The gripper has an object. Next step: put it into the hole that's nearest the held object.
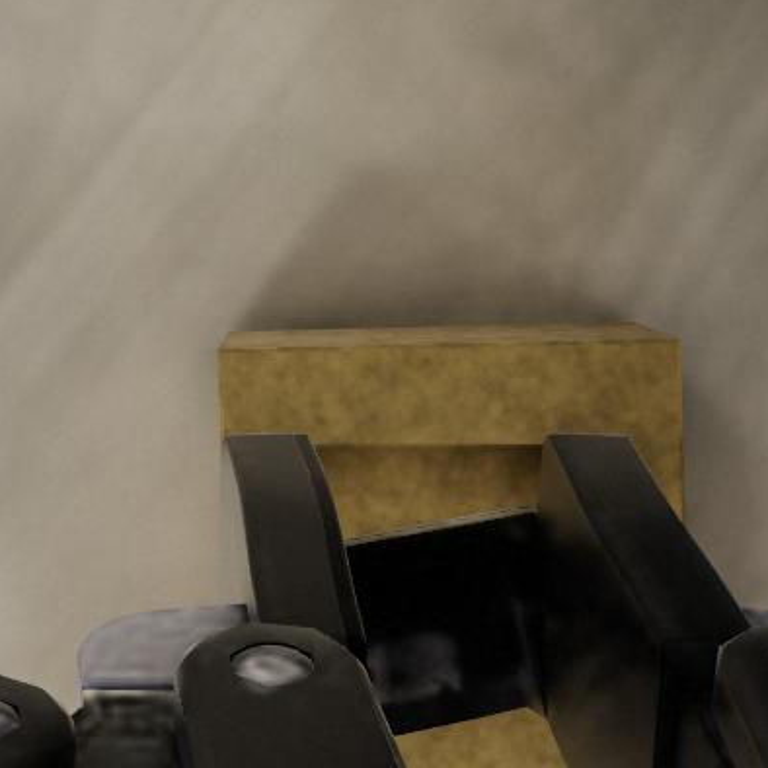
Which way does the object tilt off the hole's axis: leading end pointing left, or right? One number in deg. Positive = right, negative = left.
-7
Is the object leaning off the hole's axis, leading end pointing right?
no
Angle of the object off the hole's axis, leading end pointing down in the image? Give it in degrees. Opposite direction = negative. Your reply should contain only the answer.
1
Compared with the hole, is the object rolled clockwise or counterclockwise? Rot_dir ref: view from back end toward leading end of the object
counterclockwise
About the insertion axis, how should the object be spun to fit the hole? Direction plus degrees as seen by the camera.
CW 10°
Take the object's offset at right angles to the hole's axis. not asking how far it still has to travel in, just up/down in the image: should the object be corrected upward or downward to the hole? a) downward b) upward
b
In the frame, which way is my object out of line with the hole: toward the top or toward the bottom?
bottom
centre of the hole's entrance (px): [434, 551]
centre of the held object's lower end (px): [416, 625]
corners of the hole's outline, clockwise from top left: [291, 445], [572, 440], [579, 657], [298, 661]
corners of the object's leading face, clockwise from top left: [264, 554], [526, 499], [566, 695], [304, 752]
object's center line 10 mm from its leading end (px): [438, 648]
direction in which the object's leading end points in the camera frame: [-0.04, 0.02, 1.00]
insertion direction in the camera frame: [0.08, 0.00, 1.00]
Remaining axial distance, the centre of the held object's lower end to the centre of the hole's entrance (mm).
Can't tell exactly when looking along the axis: probably 6 to 27 mm. A look from the side would settle it.
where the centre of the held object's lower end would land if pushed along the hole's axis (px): [404, 580]
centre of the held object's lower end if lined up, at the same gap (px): [450, 592]
